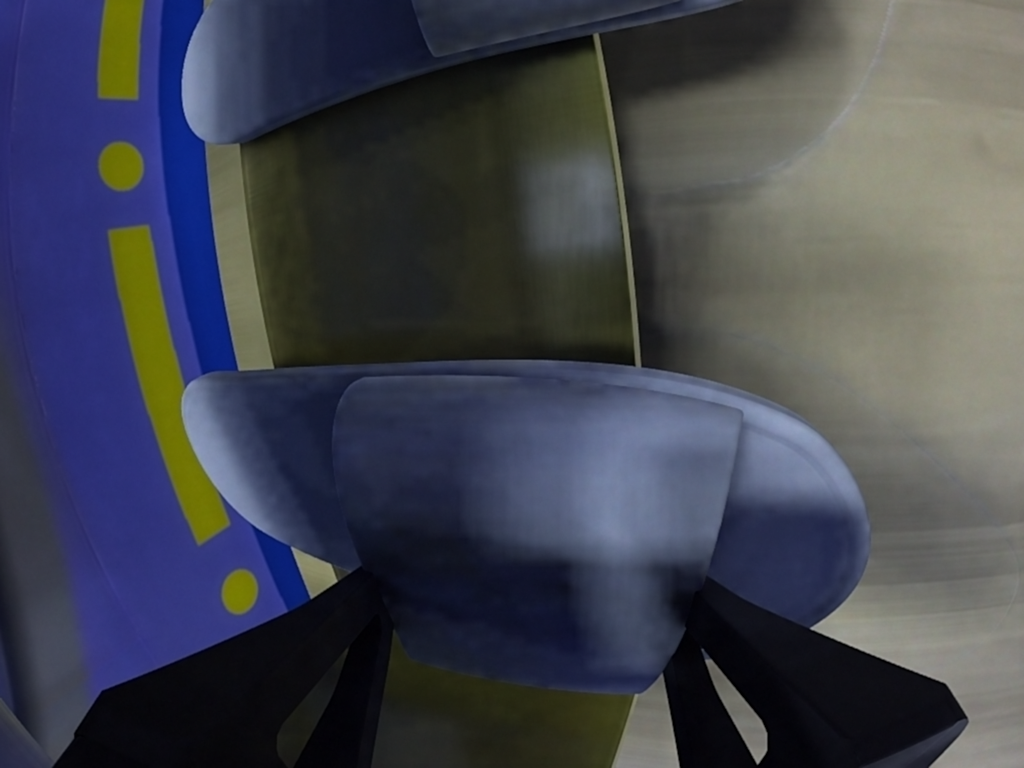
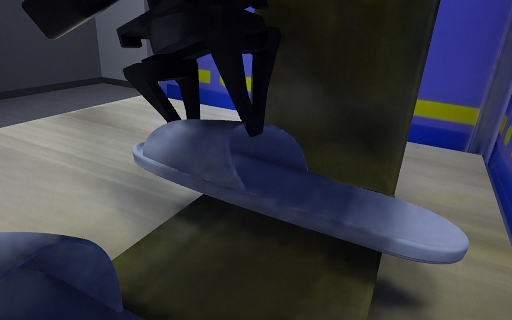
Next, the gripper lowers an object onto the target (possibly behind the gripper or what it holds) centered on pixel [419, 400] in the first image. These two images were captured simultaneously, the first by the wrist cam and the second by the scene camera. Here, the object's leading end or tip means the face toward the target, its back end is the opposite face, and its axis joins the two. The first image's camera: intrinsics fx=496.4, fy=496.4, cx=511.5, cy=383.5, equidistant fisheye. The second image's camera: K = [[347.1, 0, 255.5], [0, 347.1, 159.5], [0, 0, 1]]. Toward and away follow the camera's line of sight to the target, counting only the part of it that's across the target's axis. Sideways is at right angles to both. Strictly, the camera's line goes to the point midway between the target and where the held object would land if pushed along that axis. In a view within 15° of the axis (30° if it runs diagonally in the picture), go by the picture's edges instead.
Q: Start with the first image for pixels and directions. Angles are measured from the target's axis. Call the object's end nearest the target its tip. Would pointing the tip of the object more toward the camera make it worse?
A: Yes
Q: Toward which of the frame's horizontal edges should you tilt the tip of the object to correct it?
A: Toward the bottom edge
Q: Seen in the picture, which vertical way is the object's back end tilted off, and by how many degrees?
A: Down, 8°
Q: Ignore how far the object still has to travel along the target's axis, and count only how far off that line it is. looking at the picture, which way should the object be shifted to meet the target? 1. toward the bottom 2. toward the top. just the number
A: 2
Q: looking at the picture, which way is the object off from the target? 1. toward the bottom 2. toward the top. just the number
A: 1
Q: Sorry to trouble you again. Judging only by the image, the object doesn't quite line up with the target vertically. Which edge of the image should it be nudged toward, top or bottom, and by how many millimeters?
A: Top, 28.0 mm
